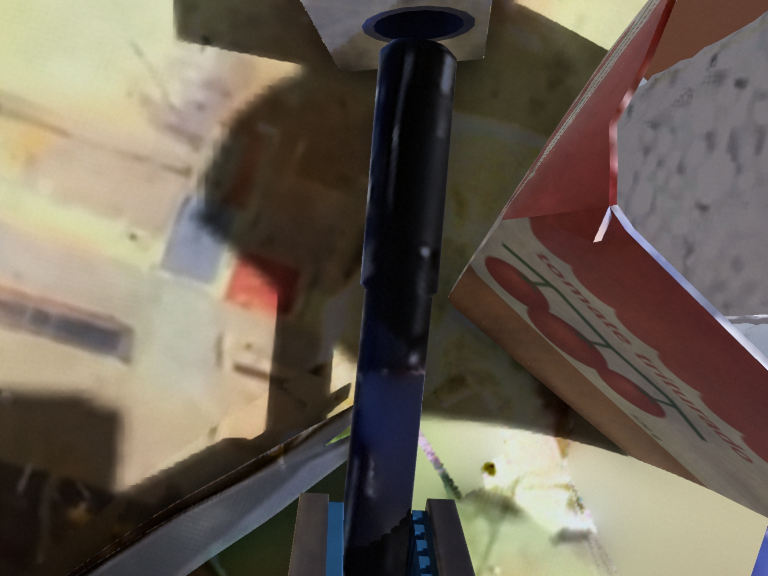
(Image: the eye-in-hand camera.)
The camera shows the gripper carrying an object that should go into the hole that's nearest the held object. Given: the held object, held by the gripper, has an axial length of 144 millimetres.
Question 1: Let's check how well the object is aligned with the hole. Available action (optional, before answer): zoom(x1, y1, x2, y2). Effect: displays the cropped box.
zoom(230, 0, 670, 440)
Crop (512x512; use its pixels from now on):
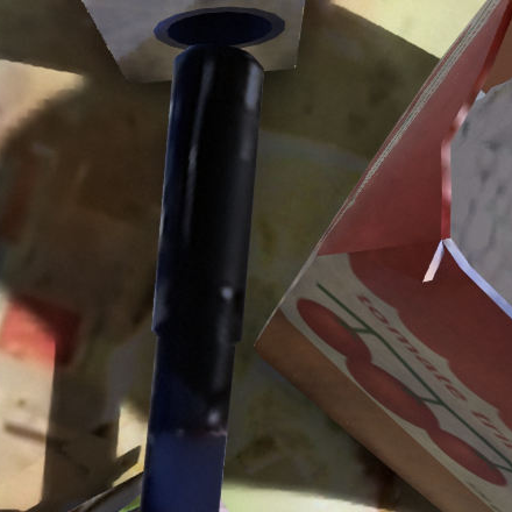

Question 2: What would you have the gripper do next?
Swing the object's rear end 8 degrees to the right, pivoting on its leading end. Shift the object 6.4 mm away from the viewer. Then slide it straight in.

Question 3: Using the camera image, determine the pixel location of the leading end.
(219, 54)

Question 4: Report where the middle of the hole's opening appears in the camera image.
(219, 30)

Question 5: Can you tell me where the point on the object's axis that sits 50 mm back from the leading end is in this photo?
(193, 330)

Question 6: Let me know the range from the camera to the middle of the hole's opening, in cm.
14.3 cm

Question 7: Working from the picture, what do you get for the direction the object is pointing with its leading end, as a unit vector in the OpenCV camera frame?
[0.09, -1.00, 0.00]

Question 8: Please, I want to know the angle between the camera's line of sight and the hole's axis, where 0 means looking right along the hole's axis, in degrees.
67 degrees

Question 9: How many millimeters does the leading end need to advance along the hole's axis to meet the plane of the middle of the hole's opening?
6.9 mm

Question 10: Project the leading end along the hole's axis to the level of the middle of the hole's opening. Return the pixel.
(217, 15)

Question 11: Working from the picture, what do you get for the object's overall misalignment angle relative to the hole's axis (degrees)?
9 degrees
